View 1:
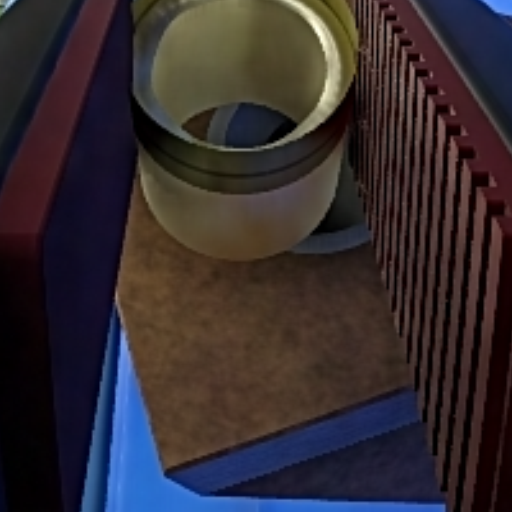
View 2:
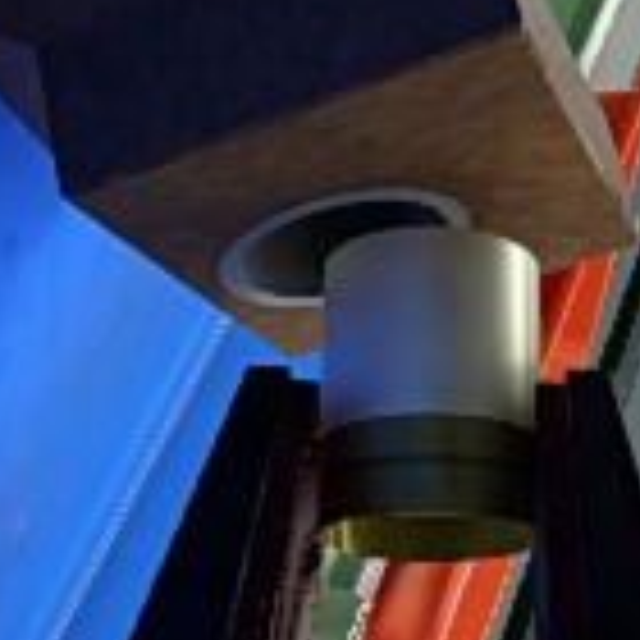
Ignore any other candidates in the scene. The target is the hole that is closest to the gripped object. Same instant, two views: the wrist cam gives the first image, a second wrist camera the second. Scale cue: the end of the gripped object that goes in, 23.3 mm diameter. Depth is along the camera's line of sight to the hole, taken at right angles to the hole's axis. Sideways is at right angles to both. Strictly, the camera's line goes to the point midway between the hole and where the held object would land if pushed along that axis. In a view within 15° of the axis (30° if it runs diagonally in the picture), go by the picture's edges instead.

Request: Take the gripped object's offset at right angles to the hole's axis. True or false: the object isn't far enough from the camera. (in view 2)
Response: True
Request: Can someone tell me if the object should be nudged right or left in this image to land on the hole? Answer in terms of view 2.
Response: It should be nudged left.
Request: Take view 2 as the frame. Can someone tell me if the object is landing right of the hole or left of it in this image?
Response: It's landing right of it.
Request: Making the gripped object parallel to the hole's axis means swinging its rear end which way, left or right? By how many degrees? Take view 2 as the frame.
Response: right, 13°
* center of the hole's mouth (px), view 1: (318, 142)
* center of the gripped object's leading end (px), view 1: (239, 169)
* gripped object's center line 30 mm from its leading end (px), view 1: (239, 42)
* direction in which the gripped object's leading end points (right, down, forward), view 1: [0.02, 0.34, 0.94]
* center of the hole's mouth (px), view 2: (345, 251)
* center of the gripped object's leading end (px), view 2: (431, 267)
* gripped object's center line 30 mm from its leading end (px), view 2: (431, 538)
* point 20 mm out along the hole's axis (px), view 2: (383, 415)
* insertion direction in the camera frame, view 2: [-0.22, -0.90, 0.37]
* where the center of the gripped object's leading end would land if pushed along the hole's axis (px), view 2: (417, 214)
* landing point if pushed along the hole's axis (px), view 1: (251, 189)
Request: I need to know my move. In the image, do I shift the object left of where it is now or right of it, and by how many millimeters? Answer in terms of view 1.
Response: Right of it, 10.0 mm
